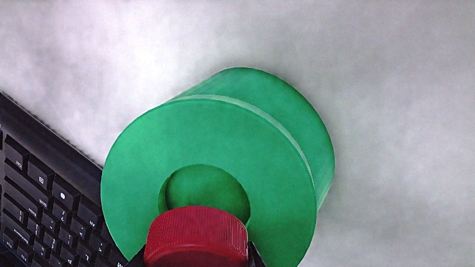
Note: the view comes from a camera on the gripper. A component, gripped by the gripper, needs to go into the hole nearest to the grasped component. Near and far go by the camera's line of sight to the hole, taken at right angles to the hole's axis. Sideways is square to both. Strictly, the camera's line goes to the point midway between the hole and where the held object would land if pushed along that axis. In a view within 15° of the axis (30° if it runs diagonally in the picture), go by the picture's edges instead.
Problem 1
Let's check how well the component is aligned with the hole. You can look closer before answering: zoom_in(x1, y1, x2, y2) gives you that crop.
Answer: zoom_in(120, 87, 300, 267)
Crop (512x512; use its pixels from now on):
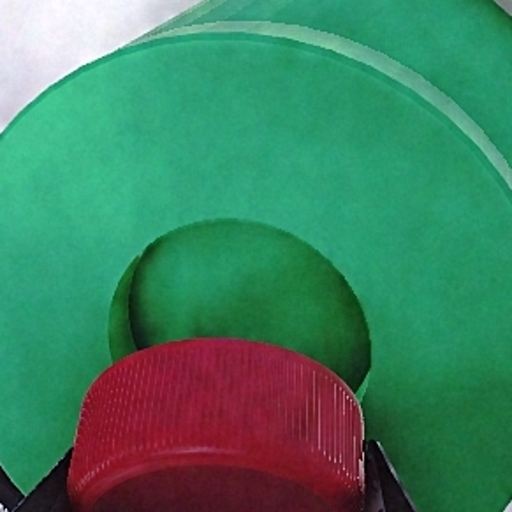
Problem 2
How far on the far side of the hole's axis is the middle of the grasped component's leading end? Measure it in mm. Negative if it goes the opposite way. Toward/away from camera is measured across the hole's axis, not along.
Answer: +1.1
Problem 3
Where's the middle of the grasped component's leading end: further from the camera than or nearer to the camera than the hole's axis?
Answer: Further
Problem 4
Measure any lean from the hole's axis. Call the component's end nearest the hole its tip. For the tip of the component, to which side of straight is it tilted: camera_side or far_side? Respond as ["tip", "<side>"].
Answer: ["tip", "camera_side"]
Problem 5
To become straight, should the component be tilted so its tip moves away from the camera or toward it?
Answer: It should be tilted so its tip moves away from the camera.
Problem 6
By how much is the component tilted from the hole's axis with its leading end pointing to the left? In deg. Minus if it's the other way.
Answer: +18.8
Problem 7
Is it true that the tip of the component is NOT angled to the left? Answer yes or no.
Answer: no
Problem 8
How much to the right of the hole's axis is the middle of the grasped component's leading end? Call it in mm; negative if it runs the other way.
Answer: +2.8
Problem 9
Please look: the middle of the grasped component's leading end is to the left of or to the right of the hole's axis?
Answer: Right
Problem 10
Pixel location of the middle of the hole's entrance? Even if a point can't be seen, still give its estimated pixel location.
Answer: (237, 346)
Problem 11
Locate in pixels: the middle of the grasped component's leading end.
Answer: (223, 425)
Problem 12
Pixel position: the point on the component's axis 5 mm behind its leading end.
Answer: (219, 467)
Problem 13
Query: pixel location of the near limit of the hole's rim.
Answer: (293, 235)
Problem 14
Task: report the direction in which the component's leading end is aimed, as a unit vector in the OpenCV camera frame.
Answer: [-0.01, -0.64, 0.77]
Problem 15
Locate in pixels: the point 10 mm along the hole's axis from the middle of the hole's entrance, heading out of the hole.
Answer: (215, 386)
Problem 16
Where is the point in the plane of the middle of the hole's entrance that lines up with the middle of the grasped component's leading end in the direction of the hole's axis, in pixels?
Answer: (253, 364)
